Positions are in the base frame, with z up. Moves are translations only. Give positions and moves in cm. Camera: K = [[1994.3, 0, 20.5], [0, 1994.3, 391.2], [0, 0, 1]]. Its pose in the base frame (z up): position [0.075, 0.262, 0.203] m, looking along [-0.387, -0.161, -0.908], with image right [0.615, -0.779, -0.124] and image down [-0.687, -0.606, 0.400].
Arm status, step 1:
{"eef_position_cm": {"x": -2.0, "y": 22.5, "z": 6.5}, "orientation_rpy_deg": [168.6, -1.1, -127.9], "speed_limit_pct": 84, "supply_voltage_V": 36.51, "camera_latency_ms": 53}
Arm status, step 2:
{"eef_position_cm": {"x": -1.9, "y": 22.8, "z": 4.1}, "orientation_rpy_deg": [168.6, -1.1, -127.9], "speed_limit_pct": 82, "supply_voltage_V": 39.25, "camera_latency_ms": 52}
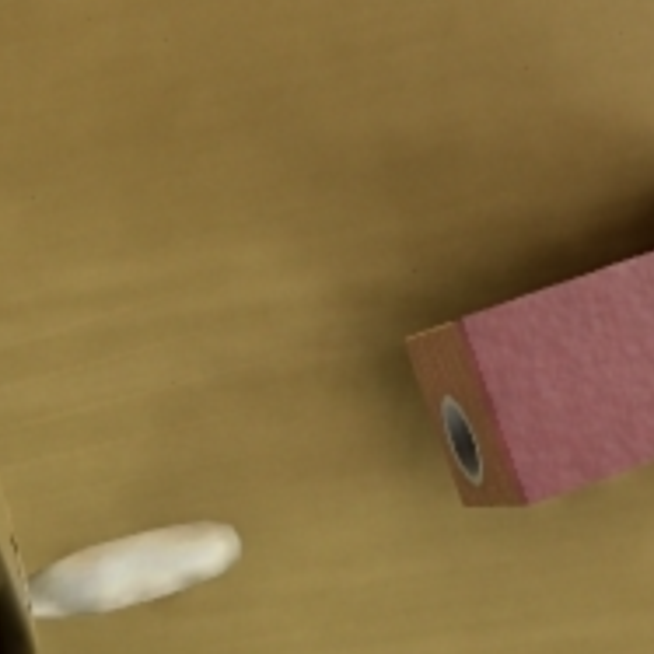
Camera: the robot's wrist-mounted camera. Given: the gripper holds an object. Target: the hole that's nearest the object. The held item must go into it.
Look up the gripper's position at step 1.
{"x": -2.0, "y": 22.5, "z": 6.5}
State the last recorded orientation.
[168.6, -1.1, -127.9]
